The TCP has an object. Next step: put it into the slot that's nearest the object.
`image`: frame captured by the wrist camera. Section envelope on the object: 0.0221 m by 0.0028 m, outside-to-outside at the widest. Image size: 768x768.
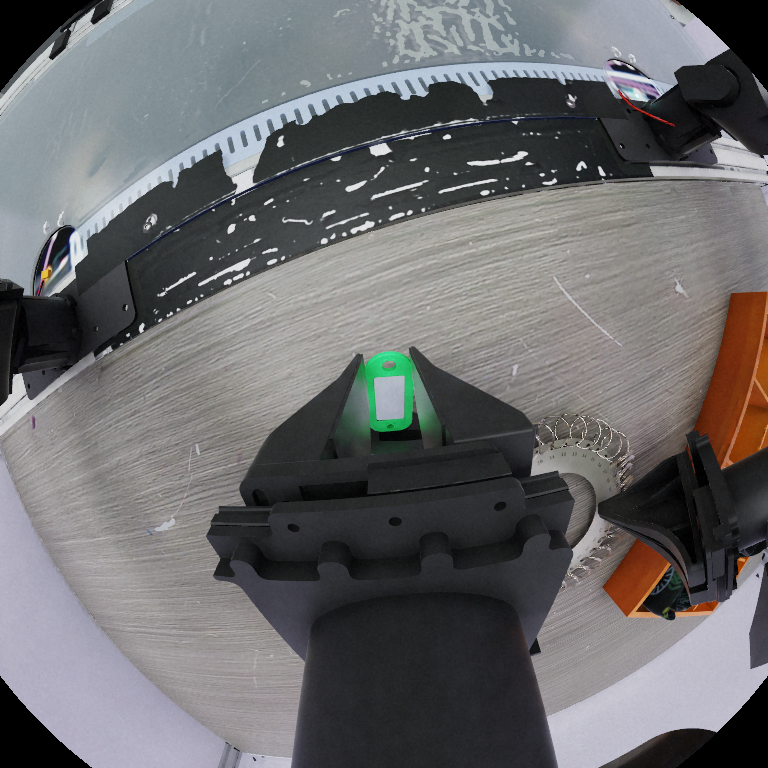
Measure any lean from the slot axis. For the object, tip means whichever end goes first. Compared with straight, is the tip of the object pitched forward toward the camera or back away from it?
The tip is pitched forward toward the camera.
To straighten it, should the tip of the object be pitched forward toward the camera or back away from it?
The tip should be pitched back away from the camera.
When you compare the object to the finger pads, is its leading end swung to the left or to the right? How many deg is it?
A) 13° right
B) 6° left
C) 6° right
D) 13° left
B
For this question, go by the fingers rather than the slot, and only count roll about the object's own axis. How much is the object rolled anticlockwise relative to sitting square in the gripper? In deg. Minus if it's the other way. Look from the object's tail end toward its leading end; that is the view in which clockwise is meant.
2
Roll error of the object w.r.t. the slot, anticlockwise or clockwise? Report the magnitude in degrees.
3° anticlockwise
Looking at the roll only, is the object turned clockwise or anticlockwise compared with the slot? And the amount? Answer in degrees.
3° anticlockwise
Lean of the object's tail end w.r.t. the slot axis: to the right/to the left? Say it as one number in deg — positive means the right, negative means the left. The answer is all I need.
-1
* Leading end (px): [390, 429]
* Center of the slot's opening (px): [403, 435]
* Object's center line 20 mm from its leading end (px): [389, 402]
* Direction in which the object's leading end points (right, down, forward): [0.03, 0.75, 0.66]
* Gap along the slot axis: 5.2 mm
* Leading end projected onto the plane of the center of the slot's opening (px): [390, 436]
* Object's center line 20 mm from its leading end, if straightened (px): [390, 403]
